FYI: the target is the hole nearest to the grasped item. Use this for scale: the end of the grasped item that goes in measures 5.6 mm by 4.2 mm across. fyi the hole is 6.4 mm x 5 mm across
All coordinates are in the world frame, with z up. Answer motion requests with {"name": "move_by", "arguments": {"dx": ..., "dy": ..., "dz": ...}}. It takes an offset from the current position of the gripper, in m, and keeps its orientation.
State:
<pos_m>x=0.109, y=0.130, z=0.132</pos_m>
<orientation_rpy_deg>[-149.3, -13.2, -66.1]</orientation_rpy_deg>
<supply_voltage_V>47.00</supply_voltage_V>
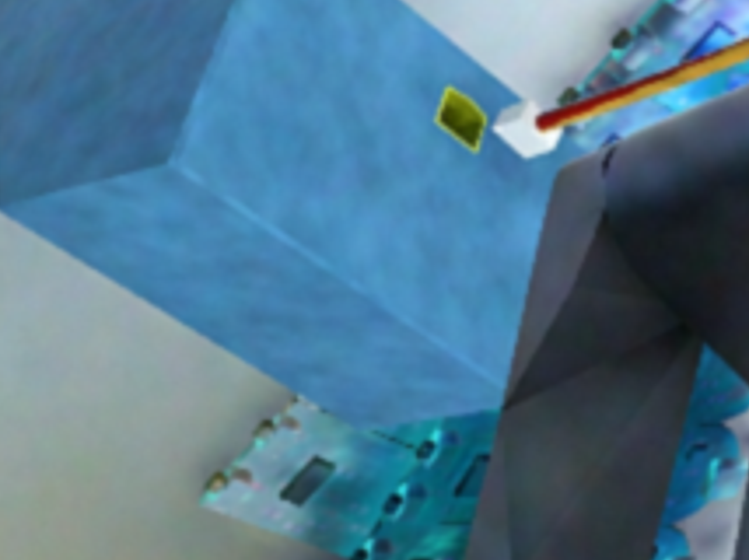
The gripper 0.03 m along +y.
{"name": "move_by", "arguments": {"dx": 0.000, "dy": 0.030, "dz": 0.000}}
